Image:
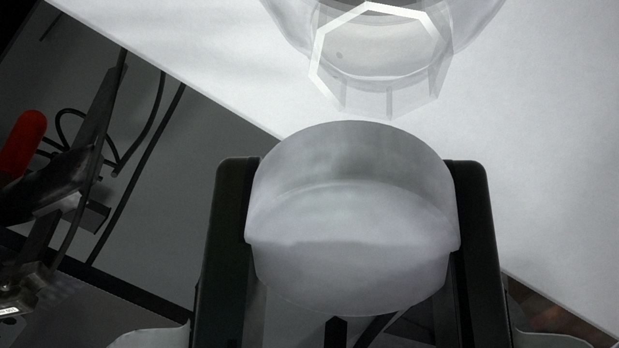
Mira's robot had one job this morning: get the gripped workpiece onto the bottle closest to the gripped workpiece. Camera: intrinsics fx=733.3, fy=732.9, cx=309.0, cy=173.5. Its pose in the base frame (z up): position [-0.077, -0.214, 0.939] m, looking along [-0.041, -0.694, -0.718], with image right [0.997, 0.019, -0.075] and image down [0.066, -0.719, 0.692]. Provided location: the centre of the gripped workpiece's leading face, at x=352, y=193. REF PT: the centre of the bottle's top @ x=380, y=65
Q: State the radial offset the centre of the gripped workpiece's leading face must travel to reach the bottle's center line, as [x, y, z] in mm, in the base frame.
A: [3.4, 5.8, 0.0]

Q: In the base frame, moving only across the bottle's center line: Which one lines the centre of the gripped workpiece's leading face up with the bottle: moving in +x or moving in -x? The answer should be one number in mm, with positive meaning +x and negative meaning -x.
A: 3.4

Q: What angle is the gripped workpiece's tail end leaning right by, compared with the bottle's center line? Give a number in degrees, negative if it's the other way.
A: 0.7

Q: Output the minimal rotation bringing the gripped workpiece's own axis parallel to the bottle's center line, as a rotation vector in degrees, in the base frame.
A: [0, -1, 0]

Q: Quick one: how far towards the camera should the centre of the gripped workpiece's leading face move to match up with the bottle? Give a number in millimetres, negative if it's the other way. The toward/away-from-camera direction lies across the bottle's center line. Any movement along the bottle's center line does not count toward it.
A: 5.6
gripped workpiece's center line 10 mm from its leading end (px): x=351, y=245
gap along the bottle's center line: 24.6 mm
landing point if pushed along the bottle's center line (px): x=357, y=92
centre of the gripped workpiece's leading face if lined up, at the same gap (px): x=379, y=166
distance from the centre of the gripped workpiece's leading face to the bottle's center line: 6.8 mm
